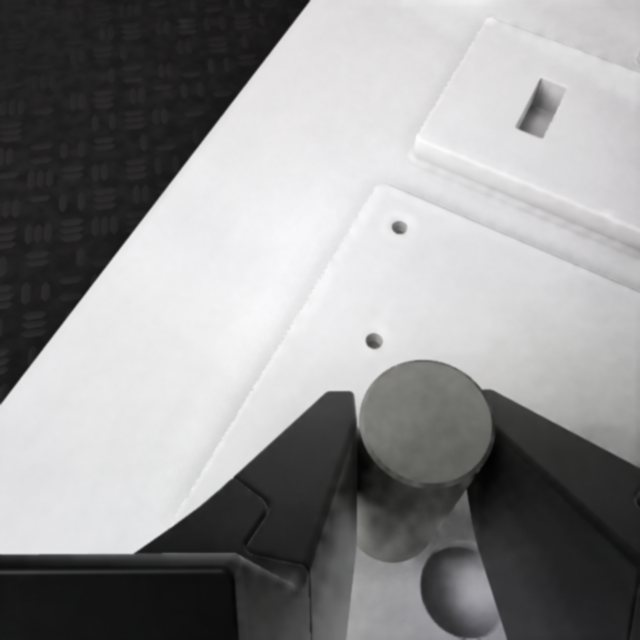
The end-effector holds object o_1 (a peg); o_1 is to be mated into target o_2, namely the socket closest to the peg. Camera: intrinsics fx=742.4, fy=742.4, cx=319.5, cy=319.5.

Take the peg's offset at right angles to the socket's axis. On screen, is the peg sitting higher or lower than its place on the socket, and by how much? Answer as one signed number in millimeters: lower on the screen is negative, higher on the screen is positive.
+10.6 mm
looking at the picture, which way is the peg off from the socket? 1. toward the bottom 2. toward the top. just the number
2
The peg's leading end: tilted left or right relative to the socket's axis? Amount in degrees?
right, 1°
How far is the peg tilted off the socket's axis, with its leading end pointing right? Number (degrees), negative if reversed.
1
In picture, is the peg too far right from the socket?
No
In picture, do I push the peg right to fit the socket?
Yes
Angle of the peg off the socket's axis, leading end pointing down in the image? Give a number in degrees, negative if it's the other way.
1
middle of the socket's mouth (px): [467, 588]
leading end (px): [390, 516]
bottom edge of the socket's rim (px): [471, 638]
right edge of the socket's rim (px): [513, 588]
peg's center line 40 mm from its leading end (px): [417, 445]
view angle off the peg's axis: 14°
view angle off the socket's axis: 14°
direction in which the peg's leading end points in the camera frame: [0.00, 0.46, 0.89]
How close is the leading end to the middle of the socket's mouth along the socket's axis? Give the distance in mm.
Unclear when looking along the axis: roughly 4 to 19 mm. A side view would help.
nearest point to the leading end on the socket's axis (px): [481, 578]
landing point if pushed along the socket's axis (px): [383, 529]
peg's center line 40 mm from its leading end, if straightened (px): [423, 449]
